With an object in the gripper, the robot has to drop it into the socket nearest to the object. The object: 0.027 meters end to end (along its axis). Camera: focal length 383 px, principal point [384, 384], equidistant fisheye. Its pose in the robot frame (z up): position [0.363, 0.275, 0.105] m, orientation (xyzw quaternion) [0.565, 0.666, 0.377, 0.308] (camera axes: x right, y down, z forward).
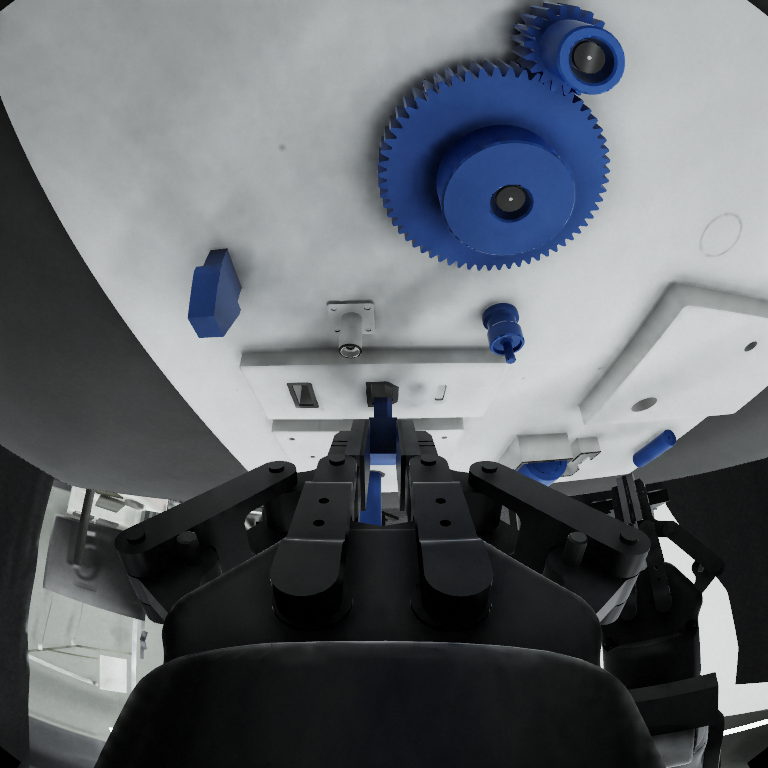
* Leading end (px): [382, 404]
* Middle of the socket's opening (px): [382, 395]
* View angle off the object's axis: 67.8 degrees
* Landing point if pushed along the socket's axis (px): [382, 396]

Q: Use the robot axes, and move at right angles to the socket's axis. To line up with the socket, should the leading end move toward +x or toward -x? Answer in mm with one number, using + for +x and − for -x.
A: -2

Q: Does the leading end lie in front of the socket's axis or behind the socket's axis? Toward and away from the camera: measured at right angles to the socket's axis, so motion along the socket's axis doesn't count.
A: Behind

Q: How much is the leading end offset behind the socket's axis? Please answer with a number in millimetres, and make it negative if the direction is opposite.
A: 2

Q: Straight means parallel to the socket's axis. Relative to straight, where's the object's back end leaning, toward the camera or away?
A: It's leaning away from the camera.

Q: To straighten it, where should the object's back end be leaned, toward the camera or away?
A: It should be leaned toward the camera.

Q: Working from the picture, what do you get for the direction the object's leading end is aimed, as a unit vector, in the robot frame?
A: [-0.12, -0.01, -0.99]

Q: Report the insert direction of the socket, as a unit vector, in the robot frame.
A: [0.00, 0.00, -1.00]

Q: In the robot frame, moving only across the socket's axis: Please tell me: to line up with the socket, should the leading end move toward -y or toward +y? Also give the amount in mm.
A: -y, 1 mm
